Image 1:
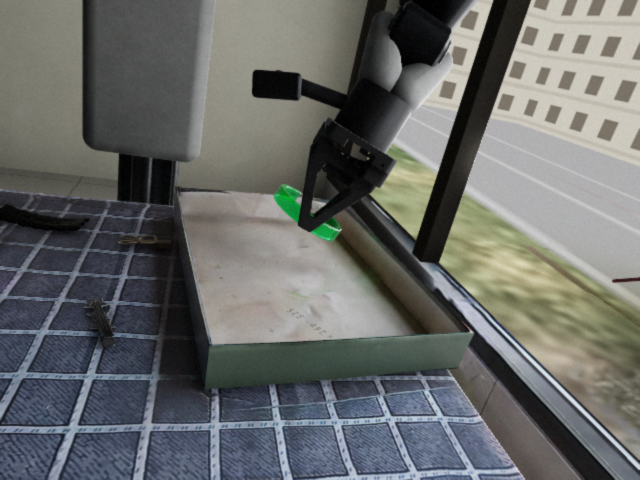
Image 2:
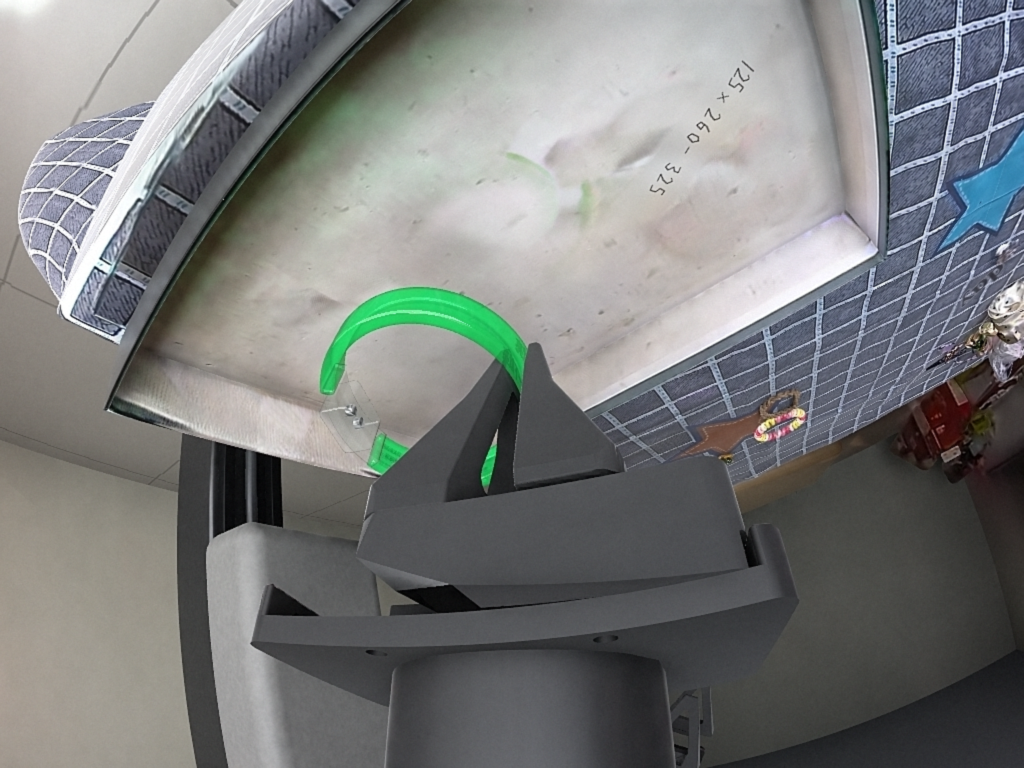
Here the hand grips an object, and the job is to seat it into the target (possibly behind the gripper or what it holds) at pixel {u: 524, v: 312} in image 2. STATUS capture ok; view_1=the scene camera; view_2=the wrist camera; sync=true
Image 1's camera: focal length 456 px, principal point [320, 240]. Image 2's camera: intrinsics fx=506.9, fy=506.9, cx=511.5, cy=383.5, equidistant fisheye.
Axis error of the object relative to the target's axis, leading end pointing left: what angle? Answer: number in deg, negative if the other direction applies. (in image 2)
-11
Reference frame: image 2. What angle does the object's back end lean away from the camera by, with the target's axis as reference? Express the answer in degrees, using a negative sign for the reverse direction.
-24
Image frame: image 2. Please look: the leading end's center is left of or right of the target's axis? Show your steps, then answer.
Leading end at [434, 386], target at [524, 312]
Gap along the axis ≈ 17.5 mm
Pushed straight in, it lands at [427, 345]
Its miss has a component of 102.0 px left
Scale that way ≈ 2.8 px/mm
Offset = 102.0 / 2.8 = 36.4 mm
=> left
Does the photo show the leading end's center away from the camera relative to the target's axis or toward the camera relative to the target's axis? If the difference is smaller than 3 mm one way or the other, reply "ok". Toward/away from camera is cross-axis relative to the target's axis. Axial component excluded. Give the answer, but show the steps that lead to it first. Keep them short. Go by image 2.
Image 2: leading end at [434, 386], target at [524, 312]
Image 1: leading end at [303, 218], target at [297, 247]
Let g be the gap along the axis, d the offset away from image 2's camera, and s the offset to the right in image 2
s ≈ -36.4 mm
In image 2 it looks 15.6 mm out along the axis: 0.81 g + 0.58 d + 0.07 s = 15.6
In image 1 it looks 0.2 mm across the axis (right is positive): -0.98 d - 0.2 s = 0.2
Solving: g = 17.2 mm, d = 7.2 mm
=> away
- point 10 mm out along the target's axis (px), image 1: [299, 238]
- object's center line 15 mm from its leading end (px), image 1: [312, 206]
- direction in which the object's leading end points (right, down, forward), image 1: [-0.60, 0.76, 0.23]
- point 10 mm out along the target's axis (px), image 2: [531, 335]
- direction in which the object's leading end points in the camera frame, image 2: [0.03, -0.62, 0.78]
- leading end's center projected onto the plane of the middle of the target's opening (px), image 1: [300, 233]
